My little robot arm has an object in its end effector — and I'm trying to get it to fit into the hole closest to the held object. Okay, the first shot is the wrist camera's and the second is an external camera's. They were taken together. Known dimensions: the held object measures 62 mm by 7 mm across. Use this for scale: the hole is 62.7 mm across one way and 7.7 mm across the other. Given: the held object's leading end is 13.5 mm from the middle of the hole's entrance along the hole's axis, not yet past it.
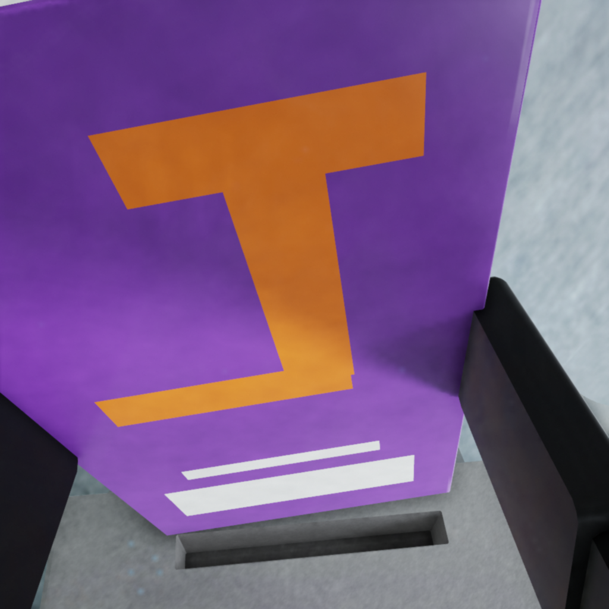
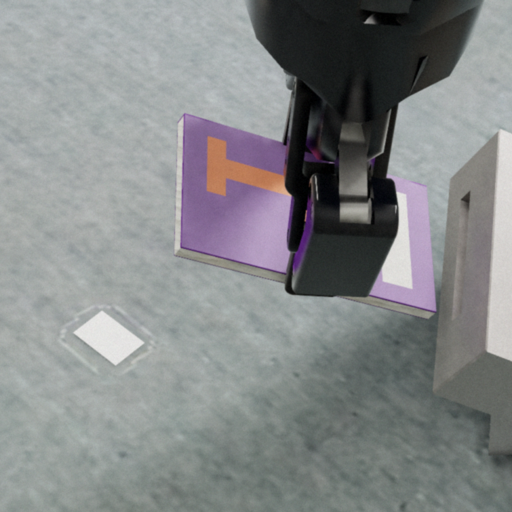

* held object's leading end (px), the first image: (304, 498)
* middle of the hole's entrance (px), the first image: (312, 539)
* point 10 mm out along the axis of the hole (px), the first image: (313, 525)
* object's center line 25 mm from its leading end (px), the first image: (286, 456)
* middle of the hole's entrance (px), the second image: (461, 254)
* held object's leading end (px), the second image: (427, 251)
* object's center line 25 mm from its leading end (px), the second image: (375, 236)
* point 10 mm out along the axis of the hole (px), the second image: (440, 245)
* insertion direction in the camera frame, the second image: [0.89, 0.33, 0.32]
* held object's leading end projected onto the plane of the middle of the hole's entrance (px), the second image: (455, 262)
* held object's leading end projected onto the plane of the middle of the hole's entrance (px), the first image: (304, 519)
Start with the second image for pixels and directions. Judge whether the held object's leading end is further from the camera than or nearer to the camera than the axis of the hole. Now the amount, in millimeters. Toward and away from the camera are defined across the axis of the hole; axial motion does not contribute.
2.8 mm further
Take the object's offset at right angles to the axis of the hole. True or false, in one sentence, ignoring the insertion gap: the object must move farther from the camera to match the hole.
False, it must not move farther from the camera.
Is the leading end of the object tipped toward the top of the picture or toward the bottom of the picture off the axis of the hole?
up
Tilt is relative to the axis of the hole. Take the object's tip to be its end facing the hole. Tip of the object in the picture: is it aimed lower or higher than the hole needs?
higher
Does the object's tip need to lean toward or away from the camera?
It needs to lean toward the camera.
